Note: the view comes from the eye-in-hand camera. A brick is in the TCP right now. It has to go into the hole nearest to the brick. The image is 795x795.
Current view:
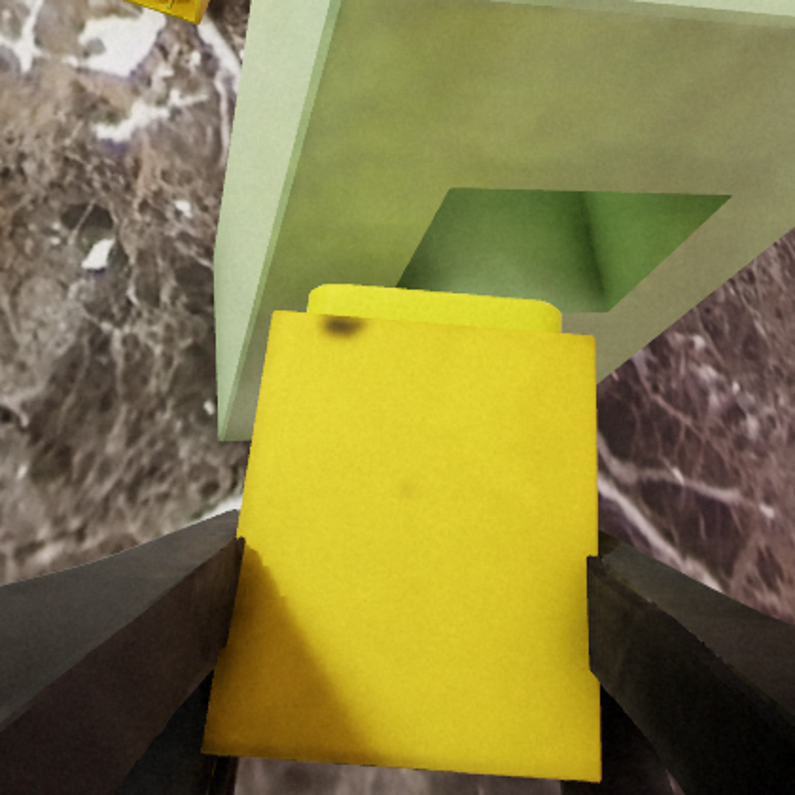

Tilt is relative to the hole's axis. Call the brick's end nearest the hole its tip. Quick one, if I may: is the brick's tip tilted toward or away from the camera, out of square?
Away
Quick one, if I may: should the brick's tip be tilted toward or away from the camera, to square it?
Toward
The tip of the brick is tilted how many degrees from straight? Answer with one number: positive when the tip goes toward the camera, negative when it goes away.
-4°
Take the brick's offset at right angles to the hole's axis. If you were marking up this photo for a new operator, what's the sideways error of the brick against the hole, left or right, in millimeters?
Left, 15 mm
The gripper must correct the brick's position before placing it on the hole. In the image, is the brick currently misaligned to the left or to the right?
To the left
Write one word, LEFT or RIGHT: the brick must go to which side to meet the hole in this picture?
RIGHT
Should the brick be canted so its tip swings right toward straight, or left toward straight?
Left
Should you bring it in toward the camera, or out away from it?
Out away from it
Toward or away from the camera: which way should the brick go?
Away from the camera
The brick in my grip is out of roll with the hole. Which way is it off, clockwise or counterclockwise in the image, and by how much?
Counterclockwise, by 13°.
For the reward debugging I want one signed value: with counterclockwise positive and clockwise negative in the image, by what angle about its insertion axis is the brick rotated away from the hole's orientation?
13°
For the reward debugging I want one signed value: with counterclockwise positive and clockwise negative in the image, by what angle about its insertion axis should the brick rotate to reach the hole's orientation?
-13°
